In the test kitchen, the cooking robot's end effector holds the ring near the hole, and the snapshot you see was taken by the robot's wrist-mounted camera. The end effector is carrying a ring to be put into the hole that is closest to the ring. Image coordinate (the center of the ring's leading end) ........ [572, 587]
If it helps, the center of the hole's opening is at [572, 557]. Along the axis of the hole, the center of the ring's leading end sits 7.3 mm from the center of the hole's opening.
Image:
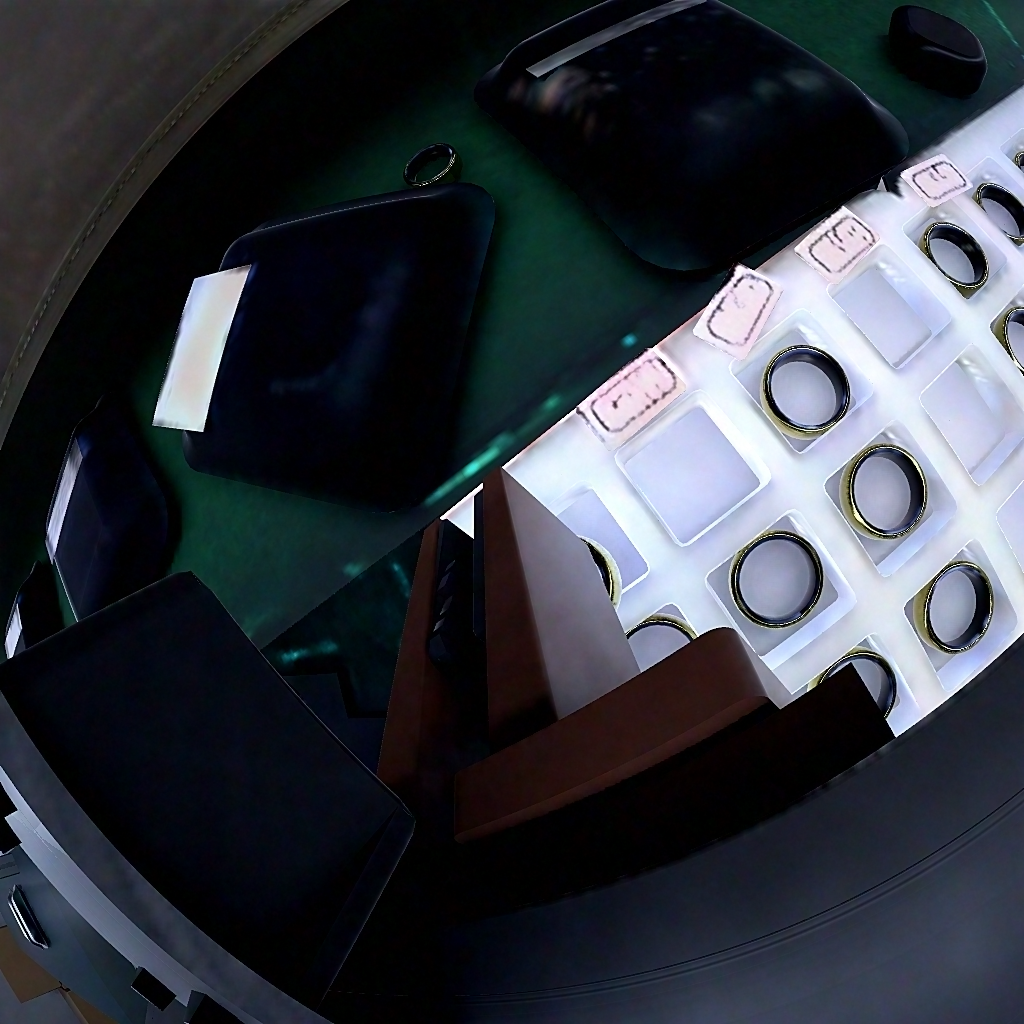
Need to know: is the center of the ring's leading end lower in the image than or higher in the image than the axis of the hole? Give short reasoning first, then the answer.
Leading end at [572, 587], hole at [572, 557]
Gap along the axis ≈ 7.3 mm
Pushed straight in, it lands at [579, 585]
Its miss has a component of 27.8 px down in the image
Scale that way ≈ 4.2 px/mm
Offset = 27.8 / 4.2 = 6.6 mm
Answer: Lower
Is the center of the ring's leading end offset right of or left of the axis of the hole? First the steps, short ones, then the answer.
Leading end at [572, 587], hole at [572, 557]
Gap along the axis ≈ 7.3 mm
Pushed straight in, it lands at [579, 585]
Its miss has a component of 6.6 px right
Scale that way ≈ 4.1 px/mm
Offset = 6.6 / 4.1 = 1.6 mm
Answer: Right
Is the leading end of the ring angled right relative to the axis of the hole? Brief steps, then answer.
Leading end at [572, 587]
10 mm back along its center line: [555, 590]
If it were straight, that would be at [560, 590]
The difference has a component of 6.0 px left
At about 4.73 px/mm, that's 6.0 / 4.73 = 1.3 mm
Its back end leans asin(1.3 / 10) = 7° that way, so its leading end points right
Answer: Yes
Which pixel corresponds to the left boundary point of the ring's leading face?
[524, 585]
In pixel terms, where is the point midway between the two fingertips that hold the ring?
[508, 541]
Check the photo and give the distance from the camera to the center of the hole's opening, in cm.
12.1 cm
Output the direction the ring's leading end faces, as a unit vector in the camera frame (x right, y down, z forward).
[0.46, 0.07, 0.89]
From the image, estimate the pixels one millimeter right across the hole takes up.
4.1
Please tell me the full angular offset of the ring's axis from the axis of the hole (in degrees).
7
